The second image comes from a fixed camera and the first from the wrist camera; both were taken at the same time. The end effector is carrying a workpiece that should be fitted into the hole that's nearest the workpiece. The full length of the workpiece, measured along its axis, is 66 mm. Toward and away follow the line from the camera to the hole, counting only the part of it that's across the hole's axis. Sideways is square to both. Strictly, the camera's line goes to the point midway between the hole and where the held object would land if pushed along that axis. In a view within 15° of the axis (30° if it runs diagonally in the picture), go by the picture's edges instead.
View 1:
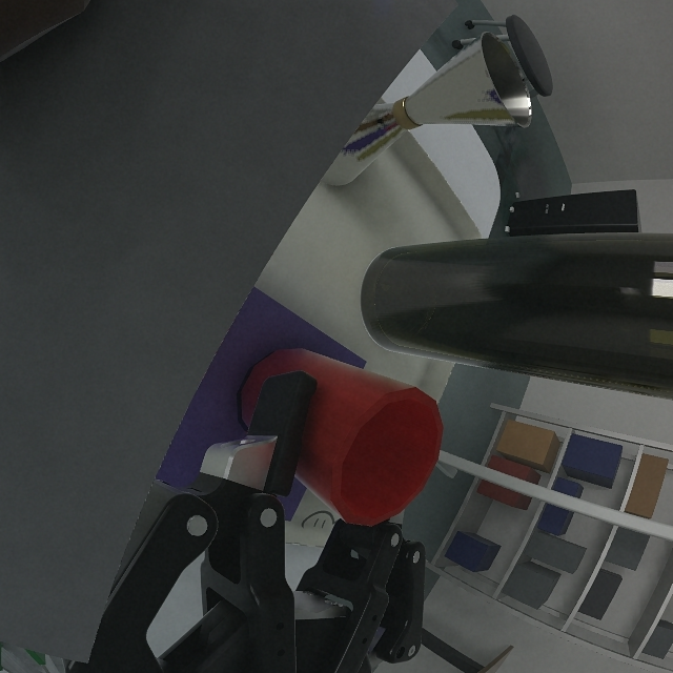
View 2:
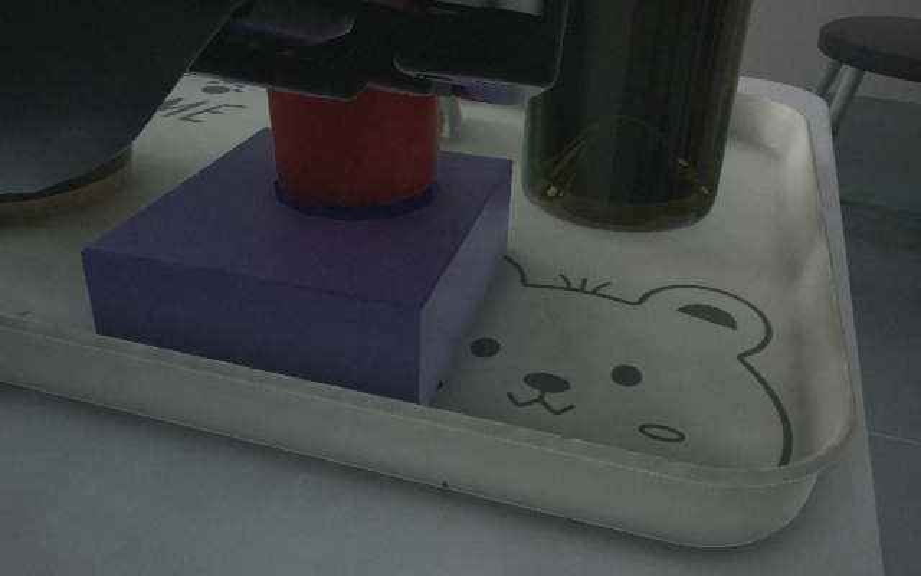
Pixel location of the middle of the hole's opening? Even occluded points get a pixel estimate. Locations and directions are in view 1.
(283, 400)

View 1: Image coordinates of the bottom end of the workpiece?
(288, 398)

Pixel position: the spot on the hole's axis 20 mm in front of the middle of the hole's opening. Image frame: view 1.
(308, 413)

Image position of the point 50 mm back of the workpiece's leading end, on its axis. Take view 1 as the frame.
(360, 441)

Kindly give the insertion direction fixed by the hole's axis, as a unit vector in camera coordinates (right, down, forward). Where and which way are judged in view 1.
[-0.61, -0.11, 0.79]

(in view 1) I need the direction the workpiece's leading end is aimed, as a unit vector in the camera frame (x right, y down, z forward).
[-0.57, -0.14, 0.81]

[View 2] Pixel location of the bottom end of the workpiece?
(358, 171)

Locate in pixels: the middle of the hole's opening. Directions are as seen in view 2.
(357, 186)

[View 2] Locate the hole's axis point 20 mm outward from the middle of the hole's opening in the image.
(356, 115)

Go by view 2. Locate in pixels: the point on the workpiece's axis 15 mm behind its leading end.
(355, 119)

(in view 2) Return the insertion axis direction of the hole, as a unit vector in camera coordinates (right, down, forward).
[-0.04, 0.87, 0.49]

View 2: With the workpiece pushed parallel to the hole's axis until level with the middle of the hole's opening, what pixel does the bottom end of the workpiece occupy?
(358, 183)

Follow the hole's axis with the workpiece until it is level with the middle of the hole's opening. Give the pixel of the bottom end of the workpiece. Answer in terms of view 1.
(284, 396)

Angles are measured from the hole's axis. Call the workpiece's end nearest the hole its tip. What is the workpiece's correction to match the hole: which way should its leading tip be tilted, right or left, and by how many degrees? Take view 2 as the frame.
Left, 2.2 degrees

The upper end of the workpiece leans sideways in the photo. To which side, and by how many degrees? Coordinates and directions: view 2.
Left, 2.2°

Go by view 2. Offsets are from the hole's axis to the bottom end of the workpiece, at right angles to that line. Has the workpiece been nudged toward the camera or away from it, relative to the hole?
Away from it

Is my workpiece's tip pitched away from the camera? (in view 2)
Yes.

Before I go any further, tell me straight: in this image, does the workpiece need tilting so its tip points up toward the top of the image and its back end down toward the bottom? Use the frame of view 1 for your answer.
No

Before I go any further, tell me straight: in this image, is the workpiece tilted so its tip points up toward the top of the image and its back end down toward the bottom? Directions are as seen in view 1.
Yes

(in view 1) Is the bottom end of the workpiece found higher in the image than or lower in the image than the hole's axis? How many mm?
Higher, 2 mm

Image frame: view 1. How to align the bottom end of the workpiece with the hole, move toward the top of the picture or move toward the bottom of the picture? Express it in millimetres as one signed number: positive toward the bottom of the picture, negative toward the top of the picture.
2
